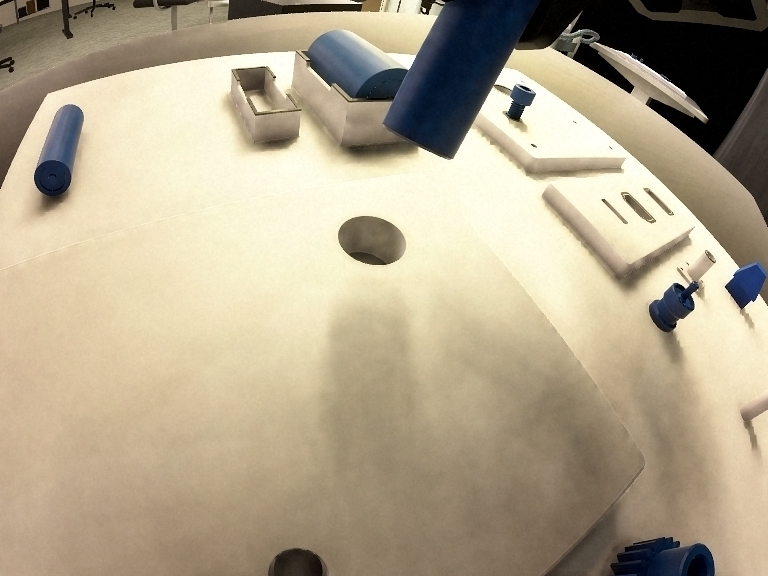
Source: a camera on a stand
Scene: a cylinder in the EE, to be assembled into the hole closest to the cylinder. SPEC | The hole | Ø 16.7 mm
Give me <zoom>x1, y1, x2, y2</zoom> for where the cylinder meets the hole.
<zoom>190, 0, 600, 410</zoom>
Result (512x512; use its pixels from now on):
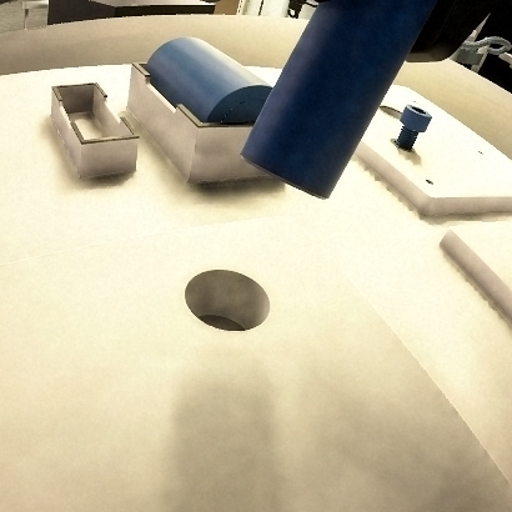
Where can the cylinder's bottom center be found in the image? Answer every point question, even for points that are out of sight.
[283, 177]
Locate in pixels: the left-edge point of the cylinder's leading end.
[238, 155]
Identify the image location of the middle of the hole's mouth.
[228, 298]
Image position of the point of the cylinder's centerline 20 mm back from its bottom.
[339, 71]
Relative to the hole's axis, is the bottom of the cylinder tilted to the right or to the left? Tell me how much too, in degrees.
10.2° left
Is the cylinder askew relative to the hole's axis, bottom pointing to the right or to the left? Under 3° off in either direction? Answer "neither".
left
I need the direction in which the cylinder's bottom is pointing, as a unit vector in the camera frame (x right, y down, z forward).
[-0.43, 0.78, 0.44]
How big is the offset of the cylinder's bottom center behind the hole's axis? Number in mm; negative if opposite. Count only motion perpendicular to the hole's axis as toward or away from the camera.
2.3
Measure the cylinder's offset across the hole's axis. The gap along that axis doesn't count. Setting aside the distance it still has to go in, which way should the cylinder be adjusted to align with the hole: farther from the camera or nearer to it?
Nearer
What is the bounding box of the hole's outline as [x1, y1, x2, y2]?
[185, 269, 269, 330]
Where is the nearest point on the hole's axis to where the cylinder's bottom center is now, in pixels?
[261, 178]
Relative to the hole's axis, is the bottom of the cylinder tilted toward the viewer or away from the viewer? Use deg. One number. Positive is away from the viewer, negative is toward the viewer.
-22.1
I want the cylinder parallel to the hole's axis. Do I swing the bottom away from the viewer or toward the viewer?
away
